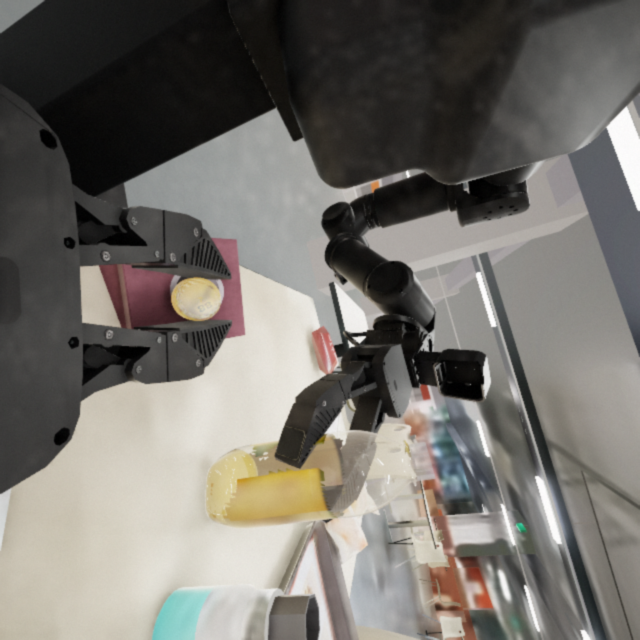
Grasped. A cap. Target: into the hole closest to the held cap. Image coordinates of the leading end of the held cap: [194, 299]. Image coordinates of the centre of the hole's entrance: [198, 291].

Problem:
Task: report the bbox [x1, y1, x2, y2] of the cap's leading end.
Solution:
[171, 278, 216, 320]
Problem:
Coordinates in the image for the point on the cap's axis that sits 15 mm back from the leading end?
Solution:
[198, 299]
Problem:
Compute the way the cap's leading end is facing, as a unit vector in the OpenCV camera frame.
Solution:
[-0.57, -0.07, 0.82]
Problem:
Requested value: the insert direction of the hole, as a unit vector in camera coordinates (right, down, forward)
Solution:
[-0.66, -0.07, 0.75]
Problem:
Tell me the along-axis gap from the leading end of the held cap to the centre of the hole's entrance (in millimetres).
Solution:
13.0 mm
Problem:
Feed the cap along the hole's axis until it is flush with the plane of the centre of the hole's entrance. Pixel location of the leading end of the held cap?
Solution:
[189, 299]
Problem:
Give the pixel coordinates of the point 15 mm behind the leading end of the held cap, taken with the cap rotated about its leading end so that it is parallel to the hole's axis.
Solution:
[201, 299]
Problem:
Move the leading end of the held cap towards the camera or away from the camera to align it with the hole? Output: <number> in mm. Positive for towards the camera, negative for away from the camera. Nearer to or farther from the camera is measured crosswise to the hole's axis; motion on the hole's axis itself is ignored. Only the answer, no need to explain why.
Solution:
-7.3
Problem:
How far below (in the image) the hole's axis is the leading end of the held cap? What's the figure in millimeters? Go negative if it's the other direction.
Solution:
6.3
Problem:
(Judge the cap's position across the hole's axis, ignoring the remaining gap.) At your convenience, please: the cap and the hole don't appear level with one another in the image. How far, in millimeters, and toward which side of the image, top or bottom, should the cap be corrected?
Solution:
Toward the top, 6.3 mm
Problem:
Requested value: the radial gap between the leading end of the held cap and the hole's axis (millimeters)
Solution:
9.6 mm
